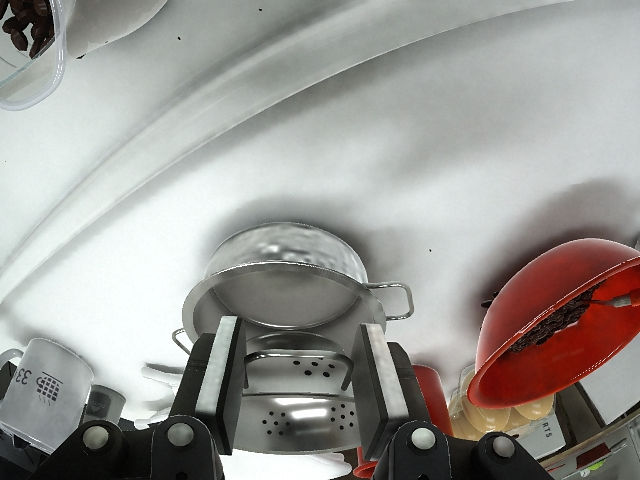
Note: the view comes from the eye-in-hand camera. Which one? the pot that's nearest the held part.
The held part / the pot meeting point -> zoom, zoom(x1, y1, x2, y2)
zoom(80, 170, 390, 480)
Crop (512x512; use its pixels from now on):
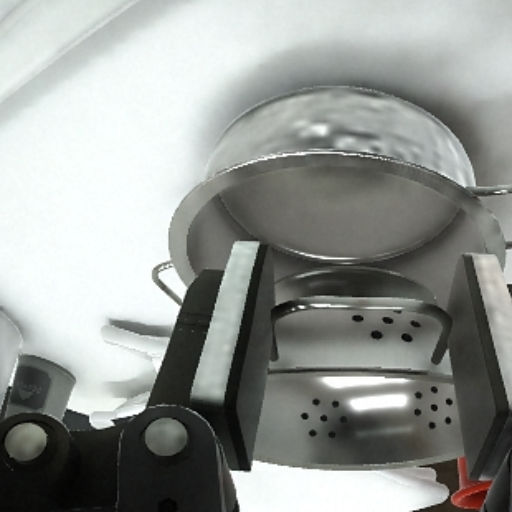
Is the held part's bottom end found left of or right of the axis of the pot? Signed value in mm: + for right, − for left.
4.3
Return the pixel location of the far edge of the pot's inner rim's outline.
[334, 343]
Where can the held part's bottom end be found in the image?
[348, 313]
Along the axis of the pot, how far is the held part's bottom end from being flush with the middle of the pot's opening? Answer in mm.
3.7 mm
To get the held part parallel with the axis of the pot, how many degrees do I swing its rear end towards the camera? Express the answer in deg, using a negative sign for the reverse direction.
2
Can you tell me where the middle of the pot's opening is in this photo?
[335, 275]
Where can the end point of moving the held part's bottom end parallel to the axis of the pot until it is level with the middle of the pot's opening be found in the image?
[348, 304]
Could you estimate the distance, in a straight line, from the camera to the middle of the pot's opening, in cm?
16.1 cm
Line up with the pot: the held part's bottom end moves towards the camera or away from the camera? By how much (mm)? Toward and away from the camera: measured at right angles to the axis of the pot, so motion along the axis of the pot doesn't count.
Towards, 16.3 mm
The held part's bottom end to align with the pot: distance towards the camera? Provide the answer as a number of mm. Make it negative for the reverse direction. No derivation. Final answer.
16.3
